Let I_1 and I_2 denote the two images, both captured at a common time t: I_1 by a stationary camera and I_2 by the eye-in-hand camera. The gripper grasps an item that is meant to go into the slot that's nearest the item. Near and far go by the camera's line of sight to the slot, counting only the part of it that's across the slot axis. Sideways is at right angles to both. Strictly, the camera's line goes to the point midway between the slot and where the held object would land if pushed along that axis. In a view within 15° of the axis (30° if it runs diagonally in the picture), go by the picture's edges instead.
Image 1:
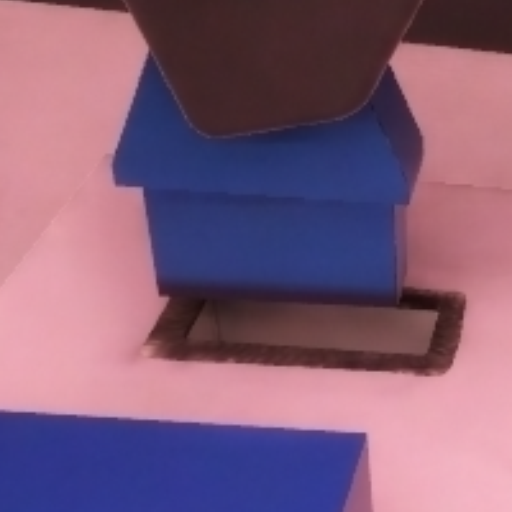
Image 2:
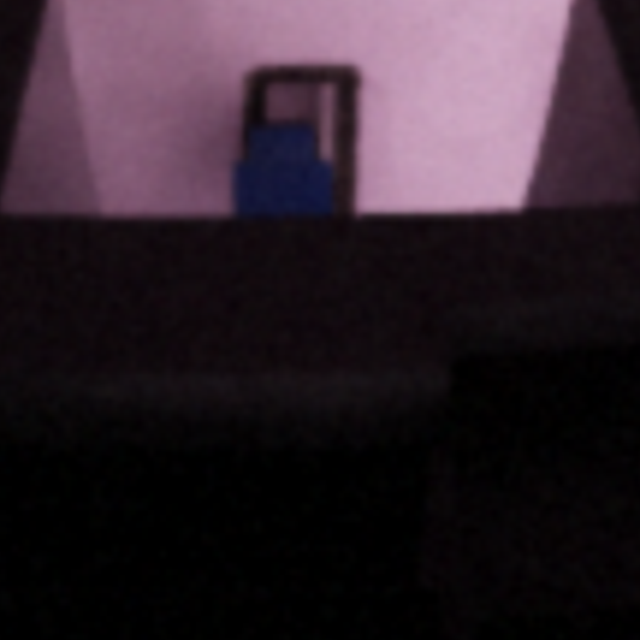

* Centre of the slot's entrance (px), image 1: x=316, y=321
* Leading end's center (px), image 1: x=288, y=282
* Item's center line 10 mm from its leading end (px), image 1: x=279, y=174
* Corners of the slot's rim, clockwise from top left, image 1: x=208, y=286, x=441, y=304, x=427, y=356, x=179, y=339
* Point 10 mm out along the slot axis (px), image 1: x=306, y=220
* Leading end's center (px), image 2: x=283, y=197
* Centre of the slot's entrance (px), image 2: x=299, y=164
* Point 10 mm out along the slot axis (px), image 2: x=310, y=214
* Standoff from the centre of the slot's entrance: 2 mm
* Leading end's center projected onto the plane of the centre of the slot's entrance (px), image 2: x=281, y=185
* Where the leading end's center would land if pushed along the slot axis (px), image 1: x=291, y=305

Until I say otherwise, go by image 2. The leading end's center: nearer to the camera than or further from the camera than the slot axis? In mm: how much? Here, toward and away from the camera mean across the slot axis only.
Further, 2 mm

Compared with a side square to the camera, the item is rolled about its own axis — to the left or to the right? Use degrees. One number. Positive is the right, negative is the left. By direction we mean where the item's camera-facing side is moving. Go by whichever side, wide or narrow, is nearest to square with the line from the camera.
-1

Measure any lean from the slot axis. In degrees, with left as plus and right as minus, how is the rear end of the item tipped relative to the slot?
+5°

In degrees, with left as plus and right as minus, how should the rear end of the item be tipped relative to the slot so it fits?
-5°

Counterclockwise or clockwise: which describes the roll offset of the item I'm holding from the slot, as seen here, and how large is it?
Counterclockwise, 3°.

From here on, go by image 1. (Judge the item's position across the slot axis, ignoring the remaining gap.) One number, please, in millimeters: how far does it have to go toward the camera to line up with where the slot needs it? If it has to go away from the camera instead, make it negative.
+2 mm
